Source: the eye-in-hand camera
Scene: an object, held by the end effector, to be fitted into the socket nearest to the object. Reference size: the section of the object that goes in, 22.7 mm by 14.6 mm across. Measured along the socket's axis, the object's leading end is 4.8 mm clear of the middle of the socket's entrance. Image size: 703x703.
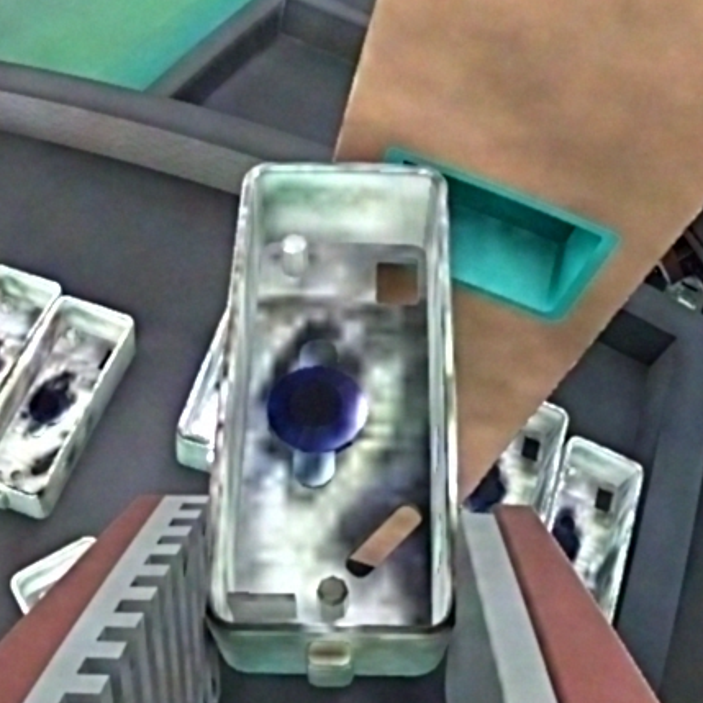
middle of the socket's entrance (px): [482, 240]
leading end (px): [345, 196]
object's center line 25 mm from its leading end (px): [339, 362]
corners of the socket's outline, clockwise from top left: [402, 159], [603, 237], [549, 314], [370, 248]
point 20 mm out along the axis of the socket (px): [449, 357]
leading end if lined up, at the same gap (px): [474, 266]
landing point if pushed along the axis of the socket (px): [356, 172]

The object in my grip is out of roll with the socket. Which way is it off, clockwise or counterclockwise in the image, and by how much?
Counterclockwise, by 10°.

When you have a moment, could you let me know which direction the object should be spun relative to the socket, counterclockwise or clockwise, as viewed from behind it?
Clockwise

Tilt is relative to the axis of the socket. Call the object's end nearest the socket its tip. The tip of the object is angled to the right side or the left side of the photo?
It is angled to the left side.

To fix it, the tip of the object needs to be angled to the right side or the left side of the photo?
It needs to be angled to the right side.

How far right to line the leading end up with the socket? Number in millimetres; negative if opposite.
17.7

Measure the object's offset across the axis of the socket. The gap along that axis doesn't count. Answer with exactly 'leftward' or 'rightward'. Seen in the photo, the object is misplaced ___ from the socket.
leftward

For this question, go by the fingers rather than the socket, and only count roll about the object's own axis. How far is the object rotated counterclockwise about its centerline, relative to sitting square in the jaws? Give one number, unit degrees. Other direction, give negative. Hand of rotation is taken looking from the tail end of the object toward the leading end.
-1

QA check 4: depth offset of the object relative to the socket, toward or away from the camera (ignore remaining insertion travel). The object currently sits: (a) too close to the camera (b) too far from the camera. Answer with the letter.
a
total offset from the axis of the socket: 18.4 mm
